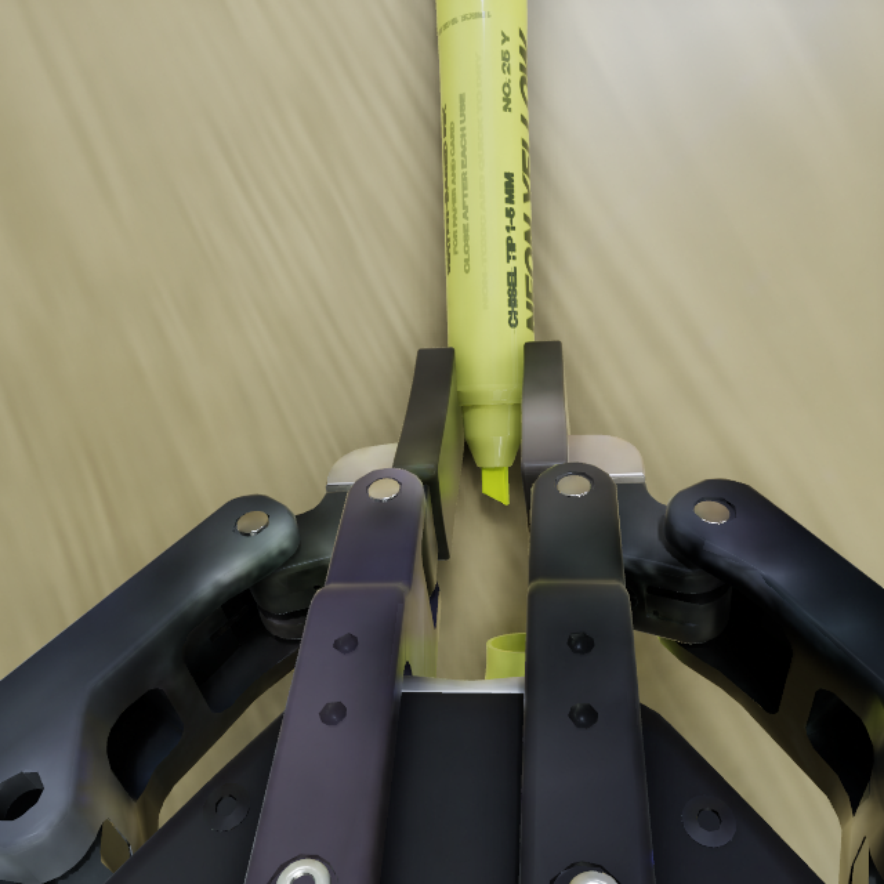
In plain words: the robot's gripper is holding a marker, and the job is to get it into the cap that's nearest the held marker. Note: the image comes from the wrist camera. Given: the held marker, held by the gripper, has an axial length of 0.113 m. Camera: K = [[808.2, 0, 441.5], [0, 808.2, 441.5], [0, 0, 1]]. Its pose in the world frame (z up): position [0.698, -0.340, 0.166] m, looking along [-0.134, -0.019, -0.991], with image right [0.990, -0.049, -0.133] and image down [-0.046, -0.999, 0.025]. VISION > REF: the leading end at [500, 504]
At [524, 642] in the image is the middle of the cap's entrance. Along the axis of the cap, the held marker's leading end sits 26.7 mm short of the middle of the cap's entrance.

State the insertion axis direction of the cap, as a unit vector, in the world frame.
[0.00, -1.00, 0.00]
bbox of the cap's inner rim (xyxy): [490, 633, 558, 651]
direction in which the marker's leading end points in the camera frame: [0.03, 1.00, 0.02]
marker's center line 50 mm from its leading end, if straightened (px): [488, 249]

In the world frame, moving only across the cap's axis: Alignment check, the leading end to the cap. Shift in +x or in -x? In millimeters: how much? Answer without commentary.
+x, 3 mm
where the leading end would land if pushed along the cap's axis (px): [507, 639]

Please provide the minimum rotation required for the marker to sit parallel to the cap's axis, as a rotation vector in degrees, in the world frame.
[0, 0, 1]
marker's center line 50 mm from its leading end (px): [493, 248]

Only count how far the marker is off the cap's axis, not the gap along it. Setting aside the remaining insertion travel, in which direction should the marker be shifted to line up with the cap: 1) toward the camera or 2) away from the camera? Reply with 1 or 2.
1

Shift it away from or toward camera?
Toward

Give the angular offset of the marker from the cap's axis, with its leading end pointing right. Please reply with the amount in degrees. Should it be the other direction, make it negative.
-1

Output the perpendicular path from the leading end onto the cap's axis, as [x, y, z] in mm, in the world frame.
[3.5, 0.0, 2.1]
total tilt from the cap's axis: 1°
